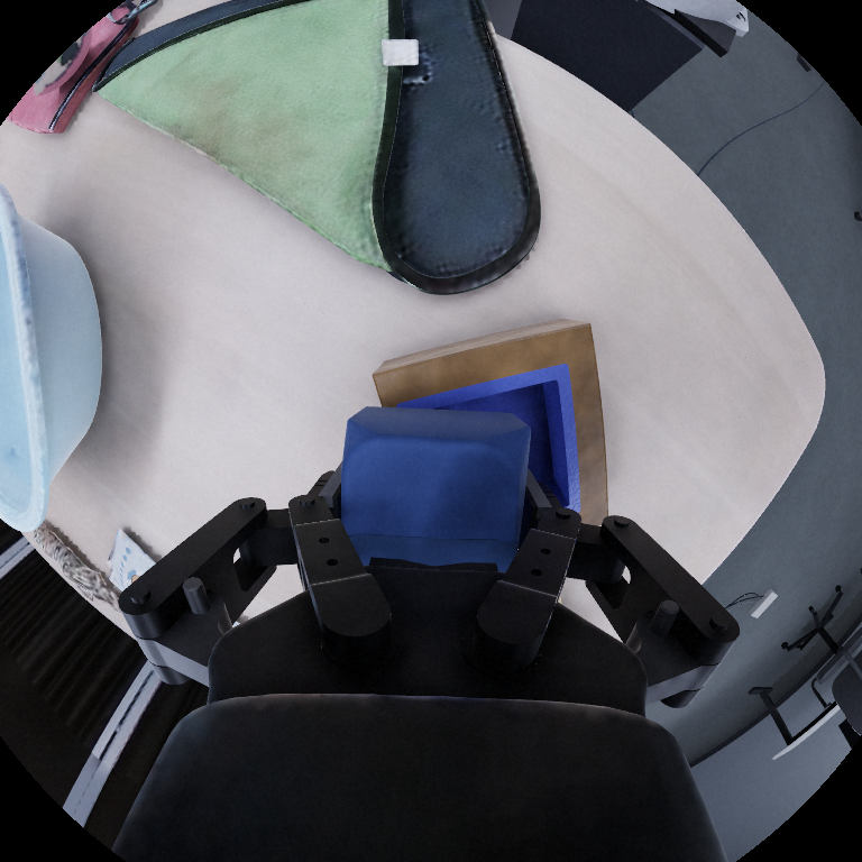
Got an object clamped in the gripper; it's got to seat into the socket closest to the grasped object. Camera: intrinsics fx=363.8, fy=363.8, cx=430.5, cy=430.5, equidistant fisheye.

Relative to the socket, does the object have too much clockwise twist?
Yes.

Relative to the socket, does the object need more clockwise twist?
No.

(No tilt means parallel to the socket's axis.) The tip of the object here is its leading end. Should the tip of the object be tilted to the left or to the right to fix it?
The tip should be tilted to the right.

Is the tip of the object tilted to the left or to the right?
The tip is tilted to the left.

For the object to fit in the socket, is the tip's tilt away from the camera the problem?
Yes

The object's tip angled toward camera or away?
away

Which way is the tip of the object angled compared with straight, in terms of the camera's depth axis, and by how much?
Away from the camera, 8°

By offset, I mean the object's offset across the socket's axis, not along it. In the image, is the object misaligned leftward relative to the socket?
Yes
